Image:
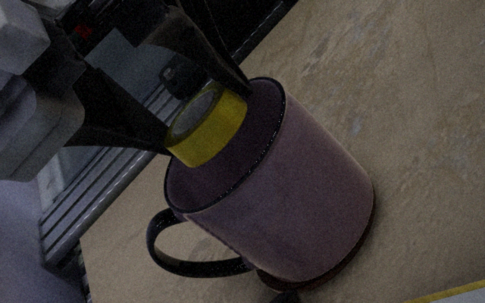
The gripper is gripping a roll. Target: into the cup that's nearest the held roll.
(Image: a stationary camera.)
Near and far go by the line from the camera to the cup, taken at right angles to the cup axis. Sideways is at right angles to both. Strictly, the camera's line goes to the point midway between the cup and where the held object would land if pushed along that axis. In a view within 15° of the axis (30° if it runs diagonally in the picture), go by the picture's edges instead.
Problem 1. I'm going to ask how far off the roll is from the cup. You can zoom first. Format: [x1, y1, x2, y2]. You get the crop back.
[140, 10, 420, 290]
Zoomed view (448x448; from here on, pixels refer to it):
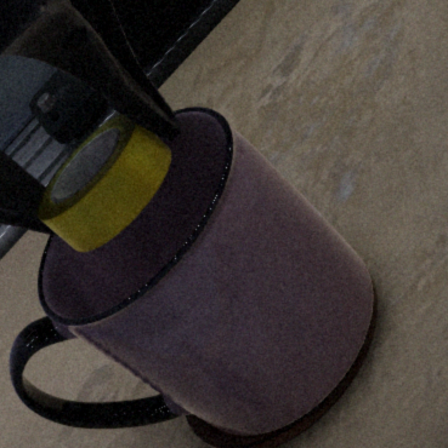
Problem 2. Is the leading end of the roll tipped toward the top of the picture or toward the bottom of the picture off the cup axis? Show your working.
Leading end at (121, 198)
10 mm back along its center line: (101, 179)
If it were straight, that would be at (101, 181)
The difference has a component of 1.1 px toward the top of the picture
At about 2.97 px/mm, that's 1.1 / 2.97 = 0.4 mm
Its rear end leans asin(0.4 / 10) = 2° that way, so its leading end points toward the bottom of the picture
Answer: down
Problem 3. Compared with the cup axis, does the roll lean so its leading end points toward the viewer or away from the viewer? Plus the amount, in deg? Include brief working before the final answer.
If it were straight, the roll would be seen about 64° from end-on
It's seen about 71° from end-on
Its rear end leans 71 - 64 = 7° away from the viewer, so its leading end points toward the viewer
Answer: toward, 7 degrees
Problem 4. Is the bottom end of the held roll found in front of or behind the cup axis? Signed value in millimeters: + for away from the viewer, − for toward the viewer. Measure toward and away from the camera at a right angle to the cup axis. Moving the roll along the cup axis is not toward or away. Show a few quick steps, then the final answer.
Leading end at (121, 198), cup at (131, 212)
Gap along the axis ≈ 4.7 mm
Pushed straight in, it lands at (131, 206)
Its miss has a component of 4.1 px away from the viewer
Scale that way ≈ 1.33 px/mm
Offset = 4.1 / 1.33 = 3.1 mm
Answer: 3.1
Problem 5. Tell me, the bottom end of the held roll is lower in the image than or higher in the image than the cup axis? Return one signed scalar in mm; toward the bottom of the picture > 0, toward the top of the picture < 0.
-1.6
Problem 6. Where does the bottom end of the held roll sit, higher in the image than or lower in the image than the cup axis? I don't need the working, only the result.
higher
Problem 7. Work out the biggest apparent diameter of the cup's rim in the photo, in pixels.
250 px
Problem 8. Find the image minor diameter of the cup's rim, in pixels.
113 px
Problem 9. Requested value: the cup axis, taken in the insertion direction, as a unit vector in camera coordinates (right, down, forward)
[0.67, 0.56, 0.48]
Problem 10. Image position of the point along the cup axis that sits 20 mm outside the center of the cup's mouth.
(89, 178)
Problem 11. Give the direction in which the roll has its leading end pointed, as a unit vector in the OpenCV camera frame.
[0.69, 0.63, 0.36]
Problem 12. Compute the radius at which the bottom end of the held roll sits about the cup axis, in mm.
3.5 mm
